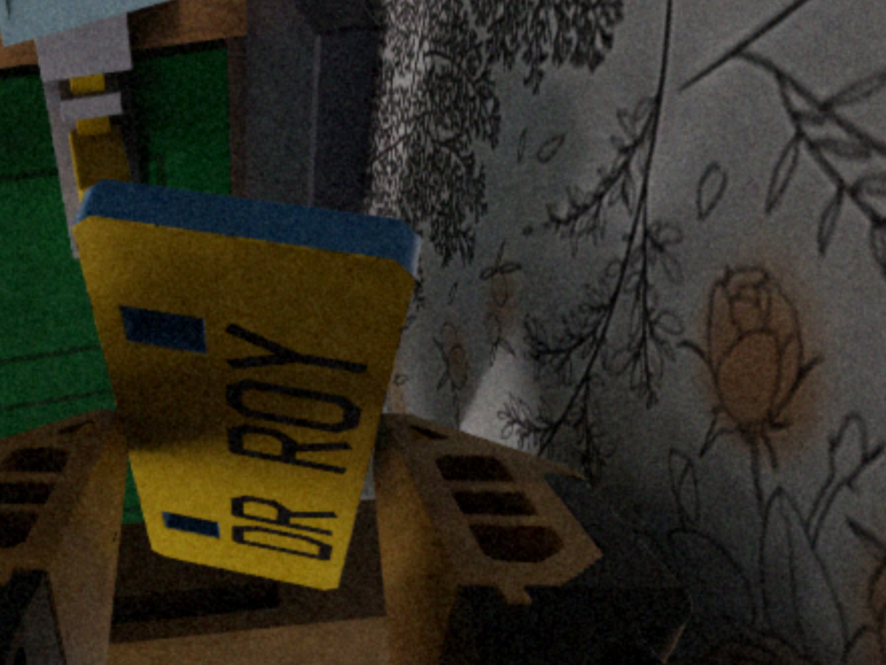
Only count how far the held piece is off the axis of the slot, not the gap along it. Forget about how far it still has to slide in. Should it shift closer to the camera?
No
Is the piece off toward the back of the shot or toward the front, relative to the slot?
Toward the front
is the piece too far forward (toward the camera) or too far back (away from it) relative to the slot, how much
too far forward, 2 mm
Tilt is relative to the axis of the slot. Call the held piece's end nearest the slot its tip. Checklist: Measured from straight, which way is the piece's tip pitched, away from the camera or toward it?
The tip is pitched 12° away from the camera.
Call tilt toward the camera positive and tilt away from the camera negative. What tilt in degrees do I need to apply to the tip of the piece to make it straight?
+12°
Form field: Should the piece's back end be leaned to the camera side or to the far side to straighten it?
The back end should be leaned 12° to the far side.
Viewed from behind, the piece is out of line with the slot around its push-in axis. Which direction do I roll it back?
Counterclockwise
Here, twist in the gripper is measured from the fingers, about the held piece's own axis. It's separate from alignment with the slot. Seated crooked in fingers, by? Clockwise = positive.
+11°
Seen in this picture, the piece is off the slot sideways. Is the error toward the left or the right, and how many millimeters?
Toward the right, 14 mm
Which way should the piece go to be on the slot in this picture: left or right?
left
